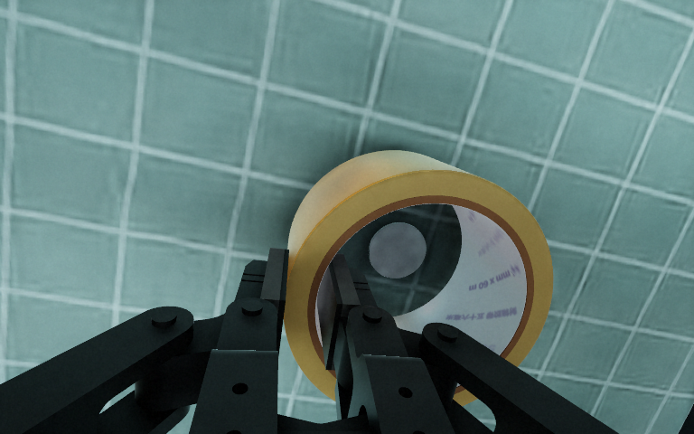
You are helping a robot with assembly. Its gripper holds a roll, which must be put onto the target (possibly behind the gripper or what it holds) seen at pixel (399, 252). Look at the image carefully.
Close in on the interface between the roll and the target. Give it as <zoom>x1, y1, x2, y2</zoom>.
<zoom>220, 100, 530, 410</zoom>
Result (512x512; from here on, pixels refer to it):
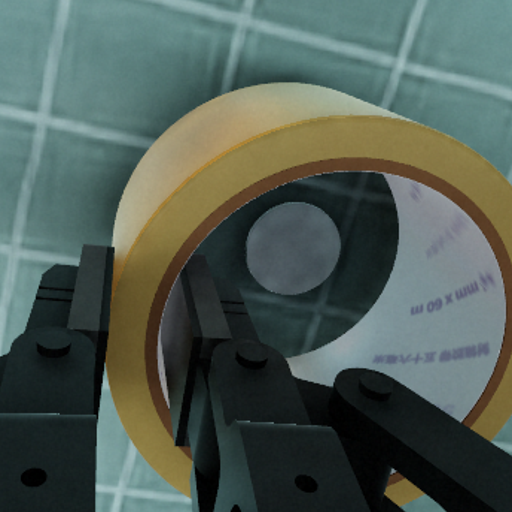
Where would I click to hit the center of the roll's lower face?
(277, 247)
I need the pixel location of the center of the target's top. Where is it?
(295, 252)
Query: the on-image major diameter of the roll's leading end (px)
327
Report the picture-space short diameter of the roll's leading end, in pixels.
298
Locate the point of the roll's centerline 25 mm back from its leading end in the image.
(299, 284)
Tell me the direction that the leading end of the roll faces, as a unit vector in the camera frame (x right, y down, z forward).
[-0.12, -0.29, 0.95]
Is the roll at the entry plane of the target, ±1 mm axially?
Yes
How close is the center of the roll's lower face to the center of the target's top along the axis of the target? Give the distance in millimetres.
0.4 mm
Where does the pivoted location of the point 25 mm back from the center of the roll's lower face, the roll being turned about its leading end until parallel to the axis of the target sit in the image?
(300, 283)
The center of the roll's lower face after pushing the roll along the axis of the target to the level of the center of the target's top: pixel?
(276, 246)
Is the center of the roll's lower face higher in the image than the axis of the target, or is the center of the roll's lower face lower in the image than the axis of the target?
Higher
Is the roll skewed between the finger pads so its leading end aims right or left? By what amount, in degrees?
1° right
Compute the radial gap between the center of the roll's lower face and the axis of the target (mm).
6.2
